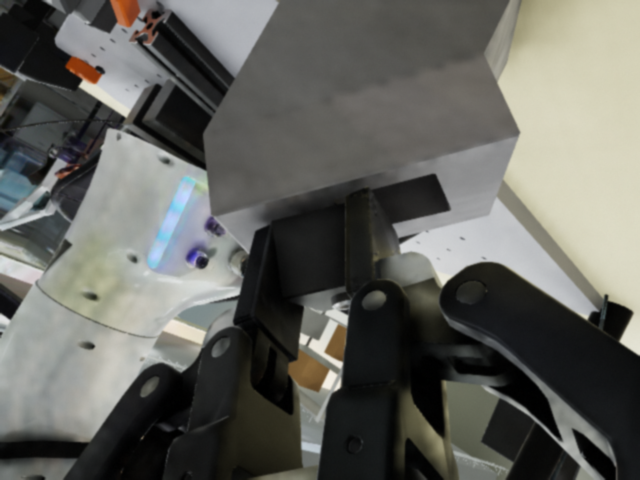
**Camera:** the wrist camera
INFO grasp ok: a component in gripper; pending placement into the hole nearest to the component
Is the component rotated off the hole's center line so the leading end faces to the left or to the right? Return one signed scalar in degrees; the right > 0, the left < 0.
0.6
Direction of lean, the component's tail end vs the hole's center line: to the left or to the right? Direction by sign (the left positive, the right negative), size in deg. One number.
0.6
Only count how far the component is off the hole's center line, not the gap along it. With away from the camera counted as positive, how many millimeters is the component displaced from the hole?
-5.1 mm
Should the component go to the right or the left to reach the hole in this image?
The right
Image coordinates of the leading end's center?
[329, 223]
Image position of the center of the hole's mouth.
[396, 205]
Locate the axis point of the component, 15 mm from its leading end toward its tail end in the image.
[338, 266]
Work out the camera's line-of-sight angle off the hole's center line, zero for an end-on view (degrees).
64.2 deg
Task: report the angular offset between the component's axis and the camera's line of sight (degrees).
64.4 deg
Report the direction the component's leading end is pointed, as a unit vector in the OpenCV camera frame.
[-0.18, -0.90, 0.40]
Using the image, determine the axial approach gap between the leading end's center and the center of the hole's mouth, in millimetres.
2.5 mm
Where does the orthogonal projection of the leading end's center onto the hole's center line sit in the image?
[398, 212]
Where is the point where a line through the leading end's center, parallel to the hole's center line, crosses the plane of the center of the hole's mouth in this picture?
[327, 216]
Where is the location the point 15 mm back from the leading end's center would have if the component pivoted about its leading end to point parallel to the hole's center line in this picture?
[338, 266]
